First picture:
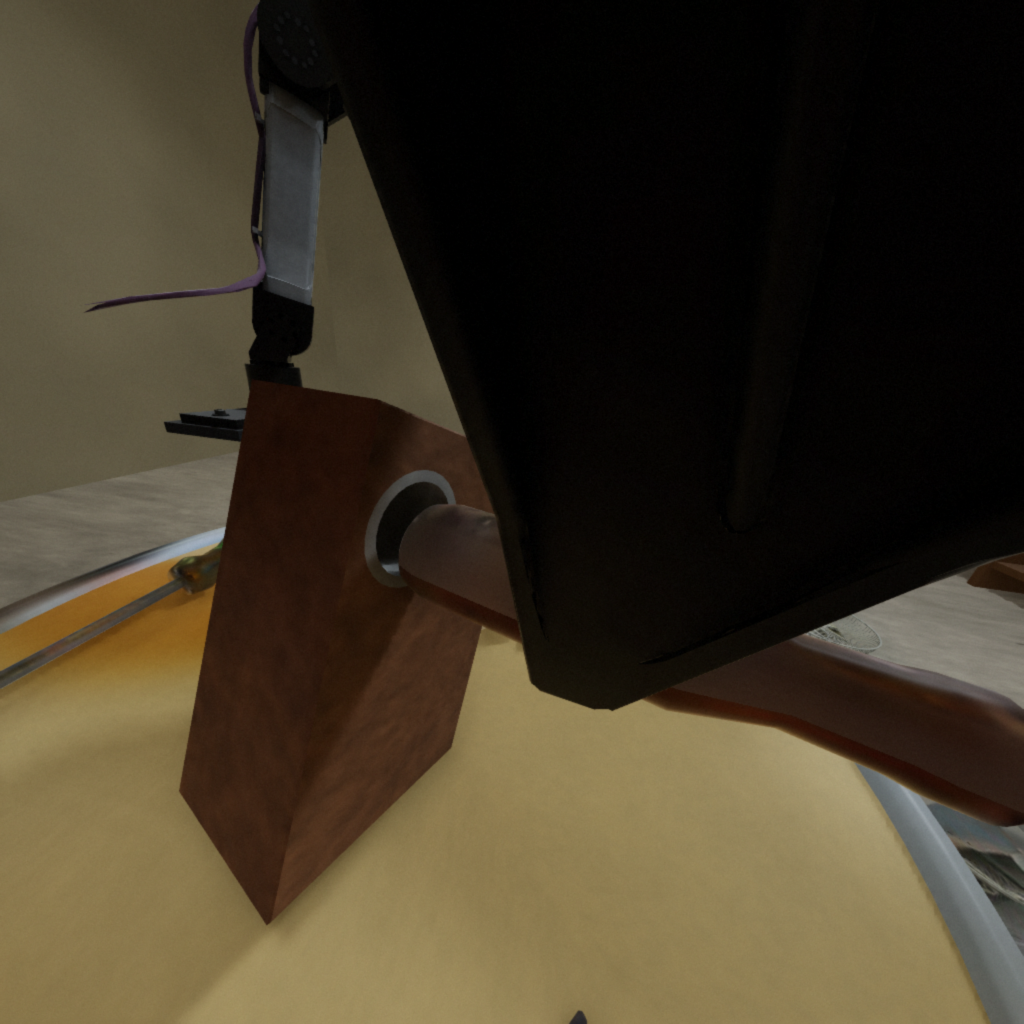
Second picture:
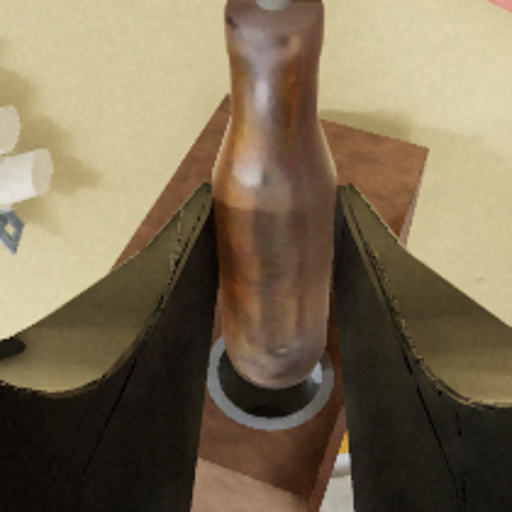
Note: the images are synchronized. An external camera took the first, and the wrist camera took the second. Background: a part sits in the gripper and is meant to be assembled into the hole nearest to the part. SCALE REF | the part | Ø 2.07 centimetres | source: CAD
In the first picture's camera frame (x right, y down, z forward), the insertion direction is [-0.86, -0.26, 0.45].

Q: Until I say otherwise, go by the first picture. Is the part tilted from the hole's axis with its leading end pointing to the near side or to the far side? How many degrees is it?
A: Near side, 3°

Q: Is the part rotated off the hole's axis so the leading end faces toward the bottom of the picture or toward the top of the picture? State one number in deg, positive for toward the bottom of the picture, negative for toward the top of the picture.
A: +1
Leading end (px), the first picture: [424, 543]
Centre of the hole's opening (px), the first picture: [417, 529]
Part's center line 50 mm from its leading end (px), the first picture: [673, 637]
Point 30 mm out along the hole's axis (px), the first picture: [539, 576]
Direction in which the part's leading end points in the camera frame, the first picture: [-0.88, -0.25, 0.40]
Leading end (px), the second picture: [274, 354]
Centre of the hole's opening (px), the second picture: [269, 371]
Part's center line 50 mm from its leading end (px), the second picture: [274, 179]
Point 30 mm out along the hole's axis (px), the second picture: [277, 279]
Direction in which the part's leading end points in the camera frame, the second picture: [0.01, 0.75, 0.67]
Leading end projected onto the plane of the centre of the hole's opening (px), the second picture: [274, 362]
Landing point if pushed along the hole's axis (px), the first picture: [414, 539]
